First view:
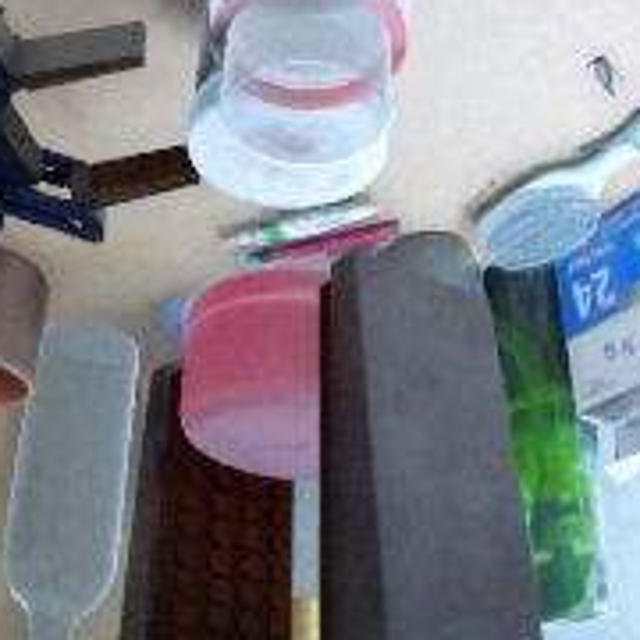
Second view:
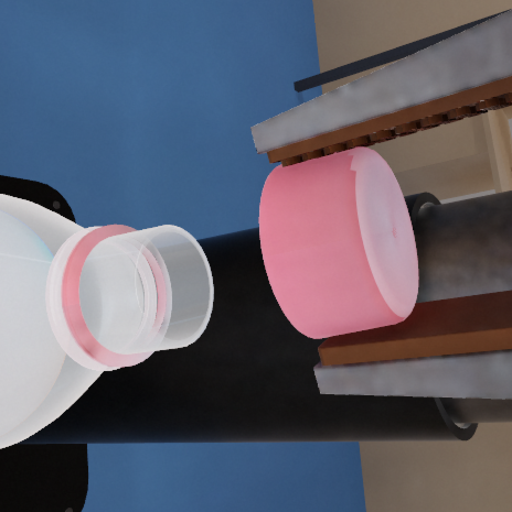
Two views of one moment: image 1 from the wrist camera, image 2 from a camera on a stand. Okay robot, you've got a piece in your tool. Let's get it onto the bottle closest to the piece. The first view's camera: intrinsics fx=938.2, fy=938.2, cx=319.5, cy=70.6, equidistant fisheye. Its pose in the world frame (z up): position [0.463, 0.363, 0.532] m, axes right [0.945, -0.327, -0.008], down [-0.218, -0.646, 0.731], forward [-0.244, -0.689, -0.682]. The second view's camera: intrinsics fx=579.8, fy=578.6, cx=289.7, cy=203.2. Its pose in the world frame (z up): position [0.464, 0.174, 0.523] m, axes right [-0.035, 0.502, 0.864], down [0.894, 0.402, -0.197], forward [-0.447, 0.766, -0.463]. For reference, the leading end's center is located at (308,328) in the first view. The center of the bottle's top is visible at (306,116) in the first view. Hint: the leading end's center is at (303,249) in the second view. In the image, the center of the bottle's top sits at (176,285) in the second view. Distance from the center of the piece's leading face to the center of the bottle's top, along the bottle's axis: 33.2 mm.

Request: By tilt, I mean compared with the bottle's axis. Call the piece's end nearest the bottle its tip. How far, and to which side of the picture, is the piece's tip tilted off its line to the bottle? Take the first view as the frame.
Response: 3° to the right
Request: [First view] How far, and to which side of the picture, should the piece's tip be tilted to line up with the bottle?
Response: 3° to the left
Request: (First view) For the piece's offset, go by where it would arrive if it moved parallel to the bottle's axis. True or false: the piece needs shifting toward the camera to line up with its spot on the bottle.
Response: True
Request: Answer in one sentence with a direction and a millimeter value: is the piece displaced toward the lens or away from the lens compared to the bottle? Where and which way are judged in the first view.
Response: It is displaced 4.4 mm away from the lens.
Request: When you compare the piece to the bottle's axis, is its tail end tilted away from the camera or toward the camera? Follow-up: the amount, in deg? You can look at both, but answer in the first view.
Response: toward, 1 deg
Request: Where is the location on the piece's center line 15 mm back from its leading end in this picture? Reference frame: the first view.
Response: (301,432)
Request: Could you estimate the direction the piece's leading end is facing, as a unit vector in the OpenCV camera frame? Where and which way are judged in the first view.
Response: [0.05, -0.72, 0.69]
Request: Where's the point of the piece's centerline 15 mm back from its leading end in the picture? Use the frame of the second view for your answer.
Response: (382,233)
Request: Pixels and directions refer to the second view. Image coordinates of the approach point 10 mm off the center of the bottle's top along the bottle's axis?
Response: (214,278)
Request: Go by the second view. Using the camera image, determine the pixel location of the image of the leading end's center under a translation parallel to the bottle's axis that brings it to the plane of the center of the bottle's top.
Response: (162,275)
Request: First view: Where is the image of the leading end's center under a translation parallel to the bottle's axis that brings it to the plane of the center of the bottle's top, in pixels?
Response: (311,134)
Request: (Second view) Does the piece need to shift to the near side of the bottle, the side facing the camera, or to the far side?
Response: far
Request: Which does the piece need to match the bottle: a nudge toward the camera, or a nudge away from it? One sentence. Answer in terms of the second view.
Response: It needs a nudge away from the camera.
